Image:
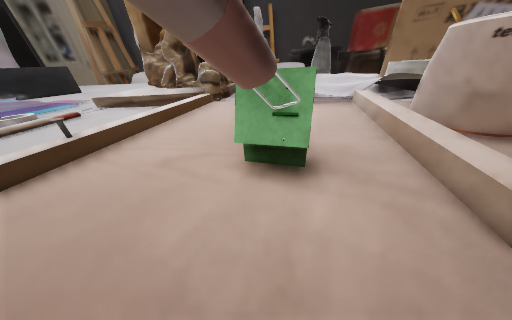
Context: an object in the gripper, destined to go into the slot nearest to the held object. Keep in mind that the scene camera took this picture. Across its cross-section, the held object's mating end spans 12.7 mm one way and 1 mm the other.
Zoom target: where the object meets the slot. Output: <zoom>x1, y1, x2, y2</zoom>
<zoom>240, 10, 350, 120</zoom>
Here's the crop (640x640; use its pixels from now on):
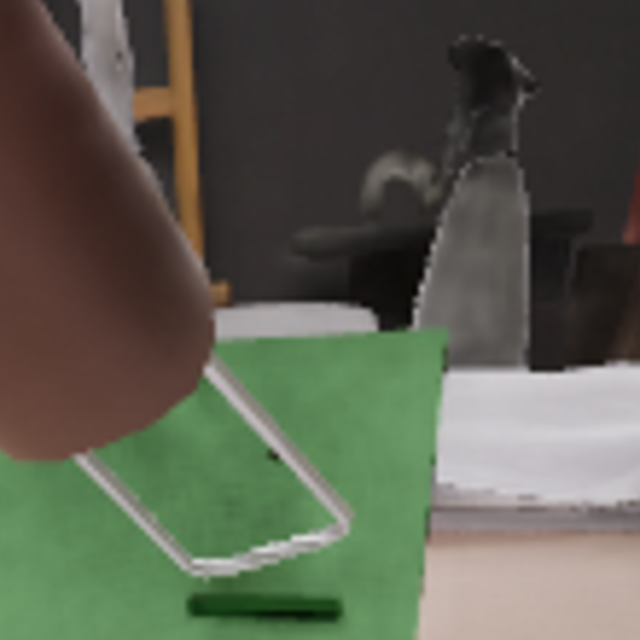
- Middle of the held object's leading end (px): (276, 555)
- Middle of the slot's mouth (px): (263, 607)
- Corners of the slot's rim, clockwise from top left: (187, 594), (343, 596), (341, 621), (186, 618)
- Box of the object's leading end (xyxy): [205, 525, 353, 582]
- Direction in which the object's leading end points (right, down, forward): [0.47, 0.02, 0.88]

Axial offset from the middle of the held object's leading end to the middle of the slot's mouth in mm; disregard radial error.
Hard to tell from nearly end-on: probably 8 to 19 mm. A side view would help.
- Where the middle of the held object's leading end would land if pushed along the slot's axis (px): (289, 585)
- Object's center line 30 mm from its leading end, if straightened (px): (223, 426)

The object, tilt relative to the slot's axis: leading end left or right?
Right

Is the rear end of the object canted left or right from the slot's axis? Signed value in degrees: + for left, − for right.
12.8

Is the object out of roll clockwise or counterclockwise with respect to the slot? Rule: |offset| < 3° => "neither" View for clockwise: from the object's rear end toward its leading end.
Counterclockwise

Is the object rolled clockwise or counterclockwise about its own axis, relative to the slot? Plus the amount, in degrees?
Counterclockwise, 13.7°

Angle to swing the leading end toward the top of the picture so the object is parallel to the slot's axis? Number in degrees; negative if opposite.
8.3

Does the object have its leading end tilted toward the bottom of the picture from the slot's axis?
Yes

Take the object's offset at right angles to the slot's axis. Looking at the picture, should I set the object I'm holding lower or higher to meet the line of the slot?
lower

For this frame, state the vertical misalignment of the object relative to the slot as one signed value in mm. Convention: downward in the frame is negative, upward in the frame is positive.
+2 mm
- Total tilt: 15.3°
